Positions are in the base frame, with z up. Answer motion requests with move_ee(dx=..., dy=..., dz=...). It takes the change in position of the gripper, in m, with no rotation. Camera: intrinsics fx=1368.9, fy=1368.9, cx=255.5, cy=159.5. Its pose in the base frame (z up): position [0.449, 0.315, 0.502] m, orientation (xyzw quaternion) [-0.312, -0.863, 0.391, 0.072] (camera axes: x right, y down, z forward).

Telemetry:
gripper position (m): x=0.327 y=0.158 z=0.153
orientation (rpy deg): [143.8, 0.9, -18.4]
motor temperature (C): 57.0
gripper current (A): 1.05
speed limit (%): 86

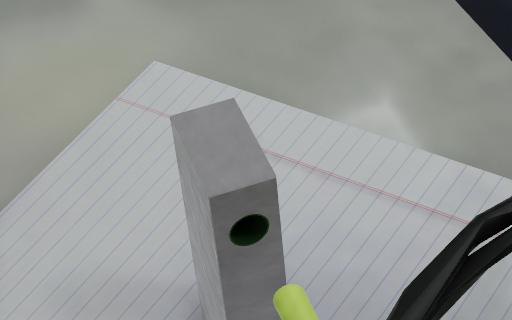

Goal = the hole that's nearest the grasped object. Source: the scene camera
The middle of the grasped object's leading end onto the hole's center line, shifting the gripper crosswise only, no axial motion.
move_ee(dx=0.001, dy=0.000, dz=-0.004)
